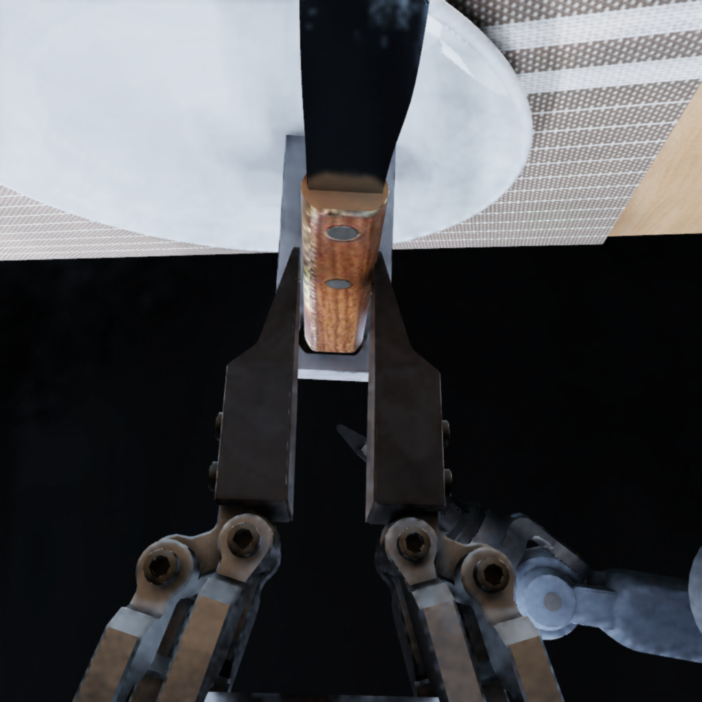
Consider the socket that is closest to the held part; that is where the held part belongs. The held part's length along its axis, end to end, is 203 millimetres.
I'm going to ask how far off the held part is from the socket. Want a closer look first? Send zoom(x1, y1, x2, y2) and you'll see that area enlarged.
zoom(270, 250, 410, 390)
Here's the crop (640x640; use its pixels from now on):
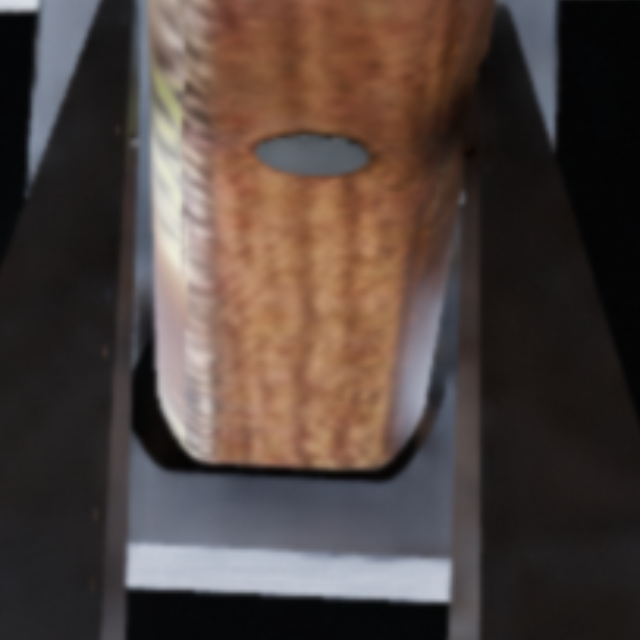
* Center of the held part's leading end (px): [290, 393]
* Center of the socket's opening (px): [281, 361]
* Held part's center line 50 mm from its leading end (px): [310, 150]
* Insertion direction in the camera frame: [-0.07, 0.13, 0.99]
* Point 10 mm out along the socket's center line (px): [286, 337]
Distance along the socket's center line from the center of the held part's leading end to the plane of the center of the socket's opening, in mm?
Can't tell exactly when looking along the axis: roughly 0 to 13 mm. A look from the side would settle it.
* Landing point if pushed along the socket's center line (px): [289, 397]
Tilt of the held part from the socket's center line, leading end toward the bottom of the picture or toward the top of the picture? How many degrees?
Down, 7°
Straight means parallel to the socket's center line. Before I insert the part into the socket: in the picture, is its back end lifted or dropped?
Lifted
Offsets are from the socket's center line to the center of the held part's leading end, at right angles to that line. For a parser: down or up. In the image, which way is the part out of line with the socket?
down
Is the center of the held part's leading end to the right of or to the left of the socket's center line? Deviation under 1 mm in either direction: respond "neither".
neither
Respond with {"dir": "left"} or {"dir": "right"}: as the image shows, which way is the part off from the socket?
{"dir": "right"}
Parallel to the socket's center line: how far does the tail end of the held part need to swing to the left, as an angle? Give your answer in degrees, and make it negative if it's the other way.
-1
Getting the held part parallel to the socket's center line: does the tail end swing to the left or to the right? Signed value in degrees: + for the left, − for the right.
-1
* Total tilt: 7°
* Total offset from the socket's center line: 2.8 mm
